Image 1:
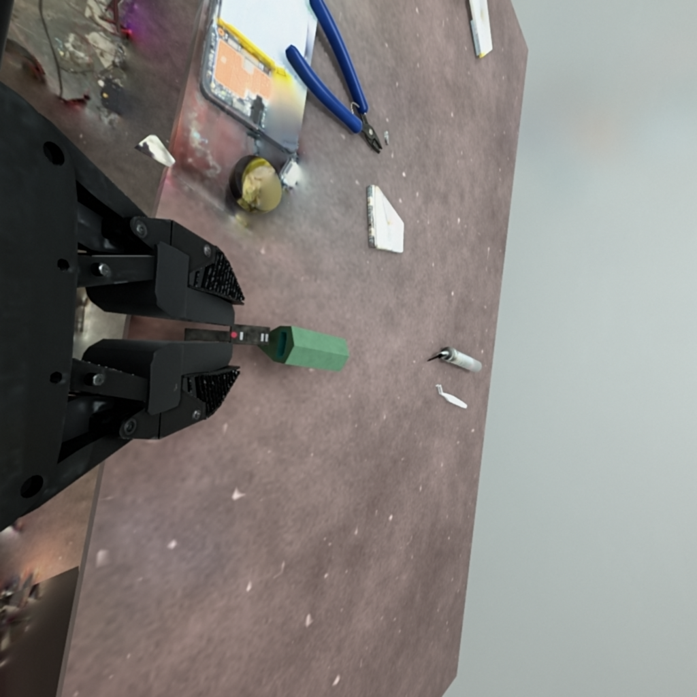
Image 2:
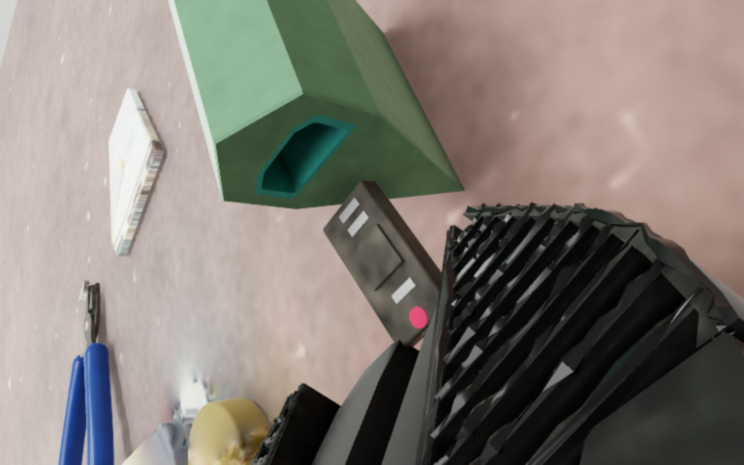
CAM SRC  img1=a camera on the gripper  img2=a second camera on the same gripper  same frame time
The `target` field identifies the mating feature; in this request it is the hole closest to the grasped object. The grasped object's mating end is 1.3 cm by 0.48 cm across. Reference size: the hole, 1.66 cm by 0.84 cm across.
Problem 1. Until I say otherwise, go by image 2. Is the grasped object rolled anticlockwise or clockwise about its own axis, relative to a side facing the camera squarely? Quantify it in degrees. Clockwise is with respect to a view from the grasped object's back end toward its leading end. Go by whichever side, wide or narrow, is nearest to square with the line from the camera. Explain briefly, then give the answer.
Across its leading end, its midline runs from [328, 229] to [368, 179]
Square to the camera, that would run from [316, 225] to [378, 184]
So it's rolled about 34° anticlockwise
Answer: Anticlockwise, 34 degrees

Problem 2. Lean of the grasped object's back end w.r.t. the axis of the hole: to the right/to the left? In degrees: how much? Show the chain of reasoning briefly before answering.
Leading end at [347, 205]
20 mm back along its center line: [409, 297]
If it were straight, that would be at [387, 306]
The difference has a component of 24.5 px to the right
At about 6.25 px/mm, that's 24.5 / 6.25 = 3.9 mm
Its back end leans asin(3.9 / 20) = 11° that way, so its leading end points to the left
Answer: Right, 11 degrees

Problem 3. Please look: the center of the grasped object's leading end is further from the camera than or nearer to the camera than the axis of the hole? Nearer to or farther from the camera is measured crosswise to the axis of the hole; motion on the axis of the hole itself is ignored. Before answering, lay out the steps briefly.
Image 2: leading end at [347, 205], hole at [299, 159]
Image 1: leading end at [268, 336], hole at [282, 344]
Let g be the gap along the axis, d the offset away from image 2's camera, and s the offset to the right in image 2
s ≈ 4.9 mm
In image 2 it looks 10.1 mm out along the axis: 0.81 g + 0.59 d - 0.02 s = 10.1
In image 1 it looks -3.5 mm across the axis (down is positive): -0.66 d + 0.75 s = -3.5
Solving: g = 4.7 mm, d = 10.9 mm
Answer: Further

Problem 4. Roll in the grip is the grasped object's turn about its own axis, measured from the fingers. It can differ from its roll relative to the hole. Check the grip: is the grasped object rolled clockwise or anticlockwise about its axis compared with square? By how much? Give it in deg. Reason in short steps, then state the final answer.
Across its leading end, its midline runs from [328, 229] to [368, 179]
Square in the fingers, that would run from [328, 229] to [367, 179]
So it's rolled about 2° clockwise
Answer: Clockwise, 2 degrees

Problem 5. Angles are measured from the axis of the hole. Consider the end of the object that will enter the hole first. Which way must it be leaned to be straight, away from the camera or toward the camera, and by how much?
Away from the camera, 2°
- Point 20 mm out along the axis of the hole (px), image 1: [255, 338]
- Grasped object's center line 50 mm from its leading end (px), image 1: [188, 330]
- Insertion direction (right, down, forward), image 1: [0.70, 0.15, 0.70]
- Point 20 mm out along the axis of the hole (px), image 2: [337, 266]
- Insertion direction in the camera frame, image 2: [-0.34, -0.83, 0.44]
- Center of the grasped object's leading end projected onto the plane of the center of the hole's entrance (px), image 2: [339, 183]
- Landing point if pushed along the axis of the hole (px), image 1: [274, 337]

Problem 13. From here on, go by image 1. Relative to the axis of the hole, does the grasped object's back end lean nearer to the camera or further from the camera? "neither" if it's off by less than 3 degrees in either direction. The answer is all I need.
Further

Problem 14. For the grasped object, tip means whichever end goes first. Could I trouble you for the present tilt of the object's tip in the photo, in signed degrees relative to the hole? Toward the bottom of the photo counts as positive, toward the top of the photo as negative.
-7°
